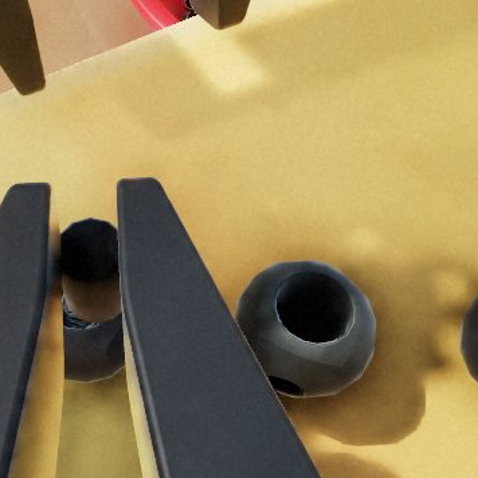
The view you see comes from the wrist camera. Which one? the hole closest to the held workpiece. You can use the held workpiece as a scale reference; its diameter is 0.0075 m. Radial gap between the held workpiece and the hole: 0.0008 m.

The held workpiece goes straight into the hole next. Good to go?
No. Shift the held workpiece 2.2 mm to the left and 3.5 mm further from the camera. Then guide it straight in.
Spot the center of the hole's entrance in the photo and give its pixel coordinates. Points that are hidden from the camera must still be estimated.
(79, 294)
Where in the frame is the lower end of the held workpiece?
(96, 293)
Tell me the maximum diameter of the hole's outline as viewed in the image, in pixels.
70
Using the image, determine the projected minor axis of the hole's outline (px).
66
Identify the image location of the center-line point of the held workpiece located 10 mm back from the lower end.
(91, 258)
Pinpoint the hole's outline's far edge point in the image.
(75, 261)
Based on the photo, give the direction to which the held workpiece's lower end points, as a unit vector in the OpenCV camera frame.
[0.10, 0.52, 0.85]
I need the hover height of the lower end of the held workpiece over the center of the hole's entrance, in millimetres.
8.2
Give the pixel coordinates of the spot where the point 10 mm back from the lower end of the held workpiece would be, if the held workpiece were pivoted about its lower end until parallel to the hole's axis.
(92, 257)
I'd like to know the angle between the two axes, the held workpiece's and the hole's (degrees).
1
